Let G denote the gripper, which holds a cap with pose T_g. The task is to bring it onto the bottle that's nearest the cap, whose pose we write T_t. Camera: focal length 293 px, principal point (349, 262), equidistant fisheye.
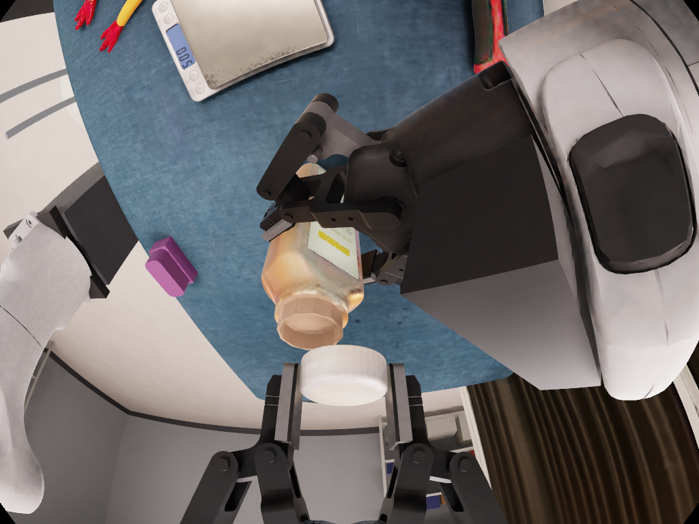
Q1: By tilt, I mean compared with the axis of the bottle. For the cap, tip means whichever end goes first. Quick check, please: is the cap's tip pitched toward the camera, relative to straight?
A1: Yes

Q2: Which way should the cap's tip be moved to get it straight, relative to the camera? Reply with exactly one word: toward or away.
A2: away

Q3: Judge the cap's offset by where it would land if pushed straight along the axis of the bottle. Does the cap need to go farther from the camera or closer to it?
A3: Farther from the camera, by 4.3 mm.

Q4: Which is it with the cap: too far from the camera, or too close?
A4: Too close to the camera, 4.3 mm.

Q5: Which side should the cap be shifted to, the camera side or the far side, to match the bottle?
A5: The far side, 4.3 mm.

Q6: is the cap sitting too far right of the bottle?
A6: yes

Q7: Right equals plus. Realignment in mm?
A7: -17.2 mm

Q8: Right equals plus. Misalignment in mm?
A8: 17.2 mm
